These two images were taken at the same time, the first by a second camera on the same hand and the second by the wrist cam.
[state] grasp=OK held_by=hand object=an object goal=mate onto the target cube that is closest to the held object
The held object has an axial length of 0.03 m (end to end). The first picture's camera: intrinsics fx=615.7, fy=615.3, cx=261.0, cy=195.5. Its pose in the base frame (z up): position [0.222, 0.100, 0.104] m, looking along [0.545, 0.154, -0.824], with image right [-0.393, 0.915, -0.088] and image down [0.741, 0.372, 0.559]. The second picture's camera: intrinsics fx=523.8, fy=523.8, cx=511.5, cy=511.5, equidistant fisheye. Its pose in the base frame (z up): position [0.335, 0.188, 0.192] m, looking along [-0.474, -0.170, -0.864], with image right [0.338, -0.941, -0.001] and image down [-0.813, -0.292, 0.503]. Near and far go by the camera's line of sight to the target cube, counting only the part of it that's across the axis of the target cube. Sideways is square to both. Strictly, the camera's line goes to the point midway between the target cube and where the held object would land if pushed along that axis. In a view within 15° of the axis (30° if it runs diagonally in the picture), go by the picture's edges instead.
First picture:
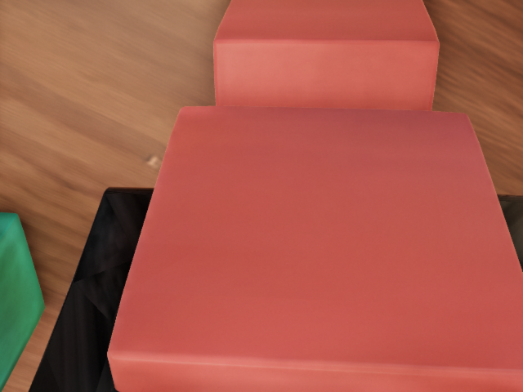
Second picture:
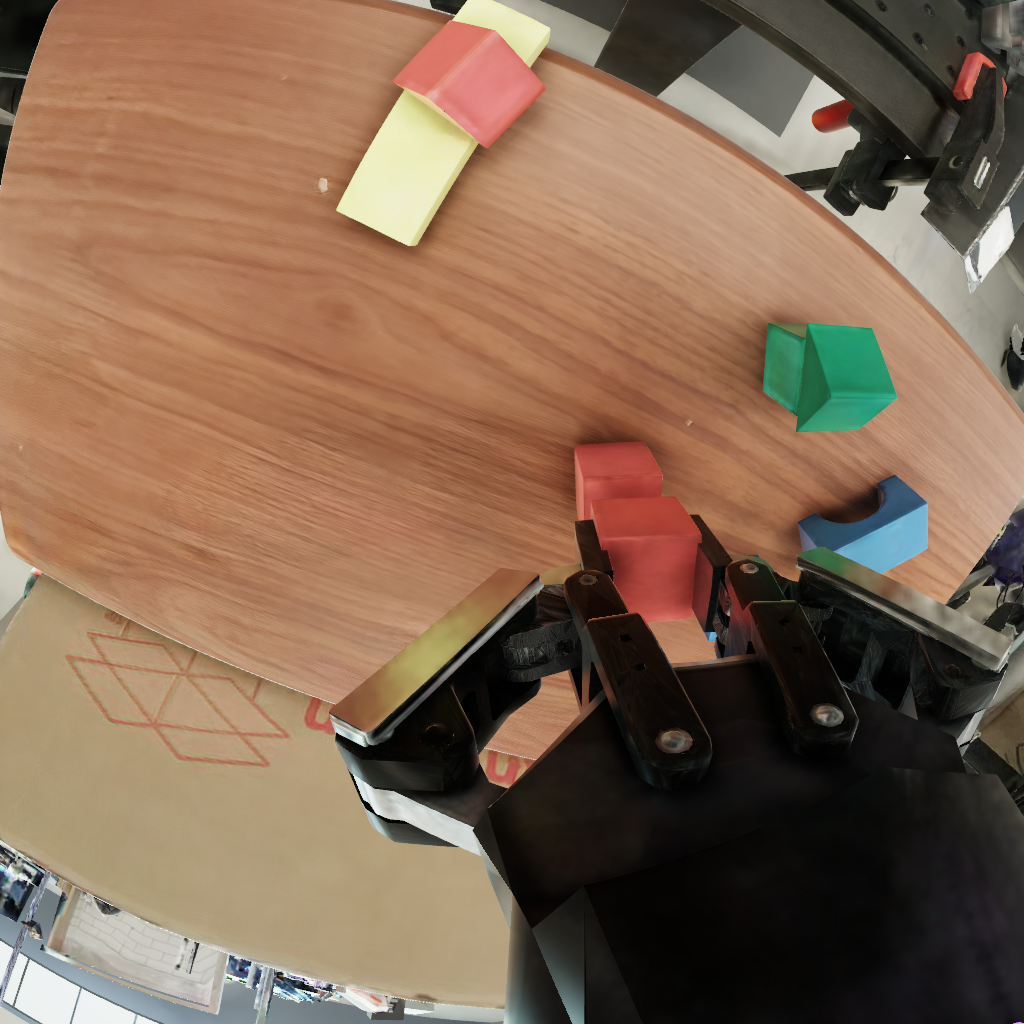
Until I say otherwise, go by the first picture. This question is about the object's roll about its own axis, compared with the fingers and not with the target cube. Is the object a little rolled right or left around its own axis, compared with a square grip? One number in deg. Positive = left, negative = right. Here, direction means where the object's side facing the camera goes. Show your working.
Across its leading end, its midline runs from (190, 204) to (443, 213)
Square in the fingers, that would run from (190, 205) to (443, 212)
So it's rolled about 0°
Answer: 0
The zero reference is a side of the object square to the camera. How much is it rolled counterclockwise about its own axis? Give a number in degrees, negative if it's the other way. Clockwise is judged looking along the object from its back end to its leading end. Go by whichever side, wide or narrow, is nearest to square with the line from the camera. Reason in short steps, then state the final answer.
Across its leading end, its midline runs from (190, 204) to (443, 213)
Square to the camera, that would run from (191, 208) to (444, 209)
So it's rolled about 3° clockwise
Answer: -3
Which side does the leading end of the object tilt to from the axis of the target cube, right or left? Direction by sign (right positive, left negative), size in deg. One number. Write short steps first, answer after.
Leading end at (315, 208)
20 mm back along its center line: (315, 358)
If it were straight, that would be at (311, 338)
The difference has a component of 4.1 px right
At about 11.12 px/mm, that's 4.1 / 11.12 = 0.4 mm
Its back end leans asin(0.4 / 20) = 1° that way, so its leading end points left
Answer: -1
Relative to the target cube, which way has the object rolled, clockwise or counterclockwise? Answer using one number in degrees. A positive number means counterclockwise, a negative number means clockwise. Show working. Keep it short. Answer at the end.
Across its leading end, its midline runs from (190, 204) to (443, 213)
Matched to the target cube, that would run from (191, 206) to (443, 211)
So it's rolled about 1° clockwise
Answer: -1
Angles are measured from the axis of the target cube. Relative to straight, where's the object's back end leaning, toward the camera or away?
It's leaning away from the camera.
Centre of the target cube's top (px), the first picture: (320, 144)
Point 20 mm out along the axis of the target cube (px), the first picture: (319, 233)
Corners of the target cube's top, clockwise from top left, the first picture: (208, 38), (444, 40), (415, 234), (222, 227)
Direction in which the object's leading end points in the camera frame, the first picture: [0.06, -0.67, 0.74]
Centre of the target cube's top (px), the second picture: (623, 512)
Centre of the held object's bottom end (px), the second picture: (632, 536)
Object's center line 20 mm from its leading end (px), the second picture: (644, 564)
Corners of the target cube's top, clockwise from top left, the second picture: (583, 478), (663, 473), (658, 543), (584, 549)
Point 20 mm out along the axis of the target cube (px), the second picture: (633, 543)
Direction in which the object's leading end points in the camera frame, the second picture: [0.03, -0.38, 0.93]
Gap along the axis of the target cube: 15.7 mm
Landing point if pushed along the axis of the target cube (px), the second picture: (624, 513)
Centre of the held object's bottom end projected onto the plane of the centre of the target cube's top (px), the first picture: (317, 142)
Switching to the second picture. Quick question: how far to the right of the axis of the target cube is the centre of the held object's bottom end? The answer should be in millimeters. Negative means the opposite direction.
0.3
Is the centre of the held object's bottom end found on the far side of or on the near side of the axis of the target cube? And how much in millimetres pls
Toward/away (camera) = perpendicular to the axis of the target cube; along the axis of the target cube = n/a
0.5 mm to the far side
